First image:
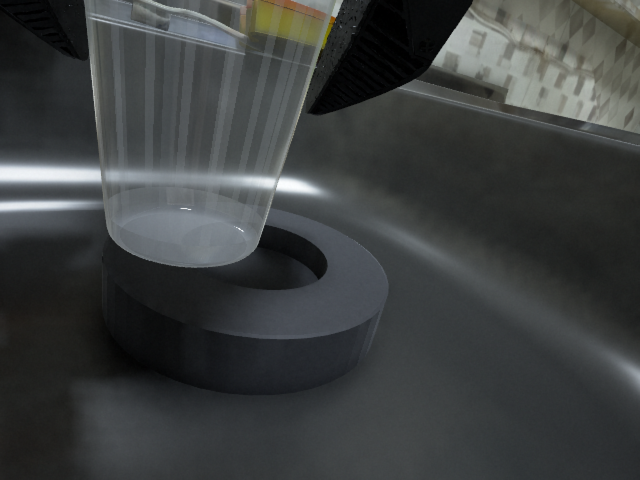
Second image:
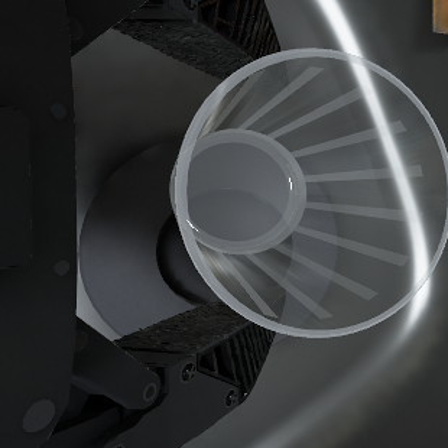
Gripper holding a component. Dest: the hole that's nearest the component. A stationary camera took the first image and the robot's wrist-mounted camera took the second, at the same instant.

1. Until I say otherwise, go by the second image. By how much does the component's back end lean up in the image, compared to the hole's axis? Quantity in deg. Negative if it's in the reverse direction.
-1
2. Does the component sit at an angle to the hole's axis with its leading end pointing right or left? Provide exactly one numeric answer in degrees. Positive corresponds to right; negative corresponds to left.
0
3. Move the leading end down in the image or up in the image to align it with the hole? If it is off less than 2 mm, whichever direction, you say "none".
Down
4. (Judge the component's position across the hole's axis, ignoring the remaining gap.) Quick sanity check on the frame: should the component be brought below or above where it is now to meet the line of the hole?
Below
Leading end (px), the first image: [186, 236]
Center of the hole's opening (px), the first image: [256, 250]
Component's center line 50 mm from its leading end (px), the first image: [199, 123]
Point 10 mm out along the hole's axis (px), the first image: [260, 230]
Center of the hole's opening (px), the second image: [230, 249]
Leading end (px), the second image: [238, 192]
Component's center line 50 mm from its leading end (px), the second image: [267, 193]
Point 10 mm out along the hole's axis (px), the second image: [235, 251]
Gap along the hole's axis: 0.7 mm
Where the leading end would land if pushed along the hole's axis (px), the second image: [238, 192]
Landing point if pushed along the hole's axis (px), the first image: [186, 238]
